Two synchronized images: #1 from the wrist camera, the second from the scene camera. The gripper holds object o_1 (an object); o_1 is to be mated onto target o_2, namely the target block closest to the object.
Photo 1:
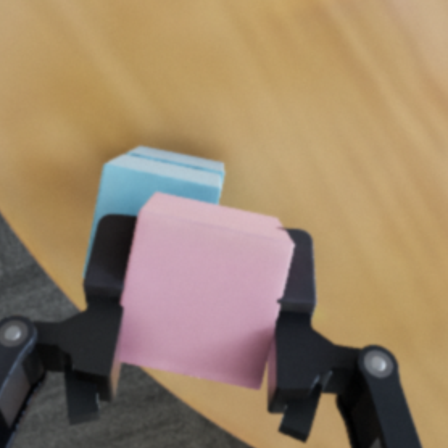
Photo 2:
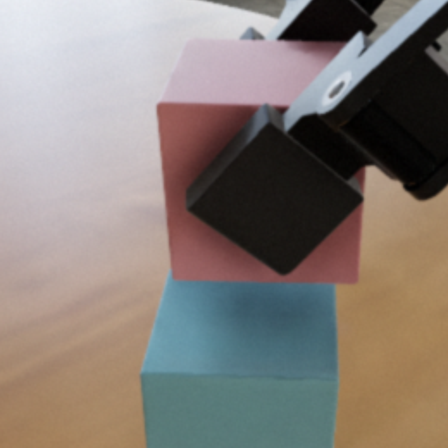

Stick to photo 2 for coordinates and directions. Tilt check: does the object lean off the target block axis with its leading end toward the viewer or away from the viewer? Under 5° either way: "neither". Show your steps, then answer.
If it were straight, the object would be seen about 59° from end-on
It's seen about 59° from end-on
Its back end leans 59 - 59 = 0°
=> neither
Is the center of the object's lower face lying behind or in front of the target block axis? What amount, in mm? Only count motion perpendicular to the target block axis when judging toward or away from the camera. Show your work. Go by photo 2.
Photo 2: leading end at (270, 235), target block at (246, 318)
Photo 1: leading end at (203, 264), target block at (150, 233)
Let g be the gap along the axis, d the offset away from photo 2's camera, and s the offset to the right in photo 2
s ≈ 3.8 mm
In photo 2 it looks 14.4 mm out along the axis: 0.8 g + 0.6 d - 0.01 s = 14.4
In photo 1 it looks 14.7 mm across the axis (right is positive): 0.95 d + 0.32 s = 14.7
Solving: g = 7.4 mm, d = 14.2 mm
=> 14.2 mm behind
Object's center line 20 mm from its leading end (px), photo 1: (201, 287)
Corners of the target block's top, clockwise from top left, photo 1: (102, 162), (222, 187), (197, 303), (80, 279)
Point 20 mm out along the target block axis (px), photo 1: (140, 253)
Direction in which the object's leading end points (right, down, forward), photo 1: [-0.01, -0.10, 1.00]
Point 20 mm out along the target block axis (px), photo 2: (247, 212)
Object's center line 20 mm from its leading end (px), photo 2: (269, 129)
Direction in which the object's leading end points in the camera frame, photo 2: [-0.03, 0.83, 0.55]
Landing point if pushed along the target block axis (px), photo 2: (269, 271)
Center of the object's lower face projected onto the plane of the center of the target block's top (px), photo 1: (204, 257)
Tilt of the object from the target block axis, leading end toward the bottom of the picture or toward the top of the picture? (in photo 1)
Down
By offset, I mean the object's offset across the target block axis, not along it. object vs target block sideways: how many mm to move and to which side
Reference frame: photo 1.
13.4 mm, left
